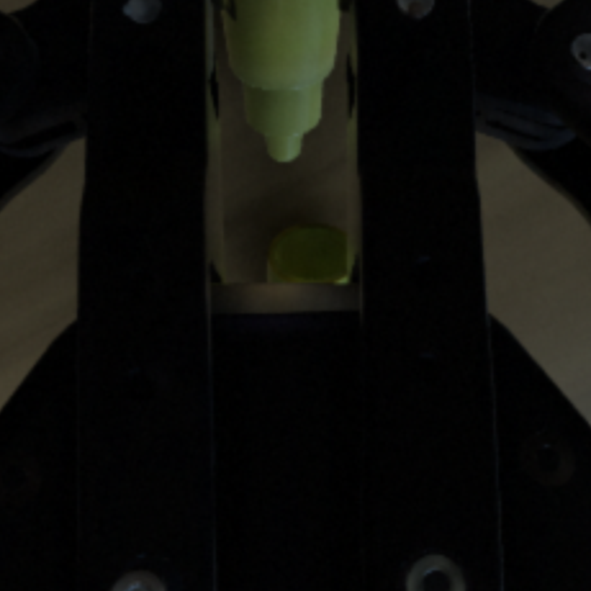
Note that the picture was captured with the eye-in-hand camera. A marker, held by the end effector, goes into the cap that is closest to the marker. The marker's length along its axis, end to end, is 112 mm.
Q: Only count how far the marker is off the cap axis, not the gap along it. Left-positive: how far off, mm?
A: 4.5 mm
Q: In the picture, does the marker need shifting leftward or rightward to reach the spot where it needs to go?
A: It needs shifting rightward.
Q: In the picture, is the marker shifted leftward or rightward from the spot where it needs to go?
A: It's shifted leftward.
